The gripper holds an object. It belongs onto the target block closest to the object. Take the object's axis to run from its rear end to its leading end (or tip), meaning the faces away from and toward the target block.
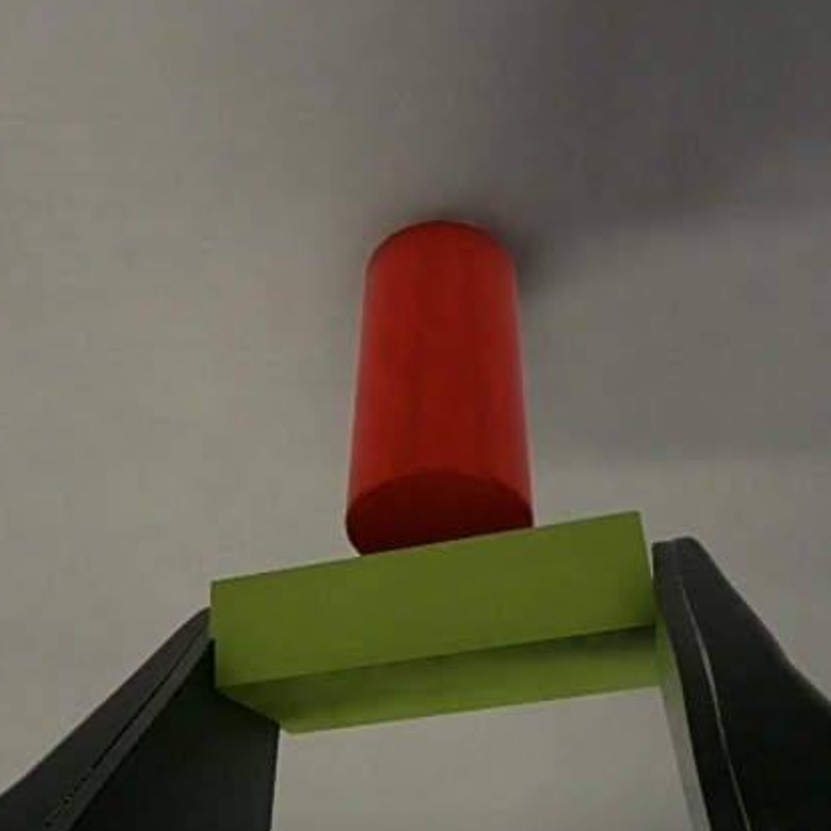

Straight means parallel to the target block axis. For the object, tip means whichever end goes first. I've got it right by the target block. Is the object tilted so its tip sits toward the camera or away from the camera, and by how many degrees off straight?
Tip toward the camera, 13°
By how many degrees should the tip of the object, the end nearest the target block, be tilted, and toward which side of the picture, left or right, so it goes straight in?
4° to the right
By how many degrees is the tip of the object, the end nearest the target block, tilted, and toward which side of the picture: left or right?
4° to the left
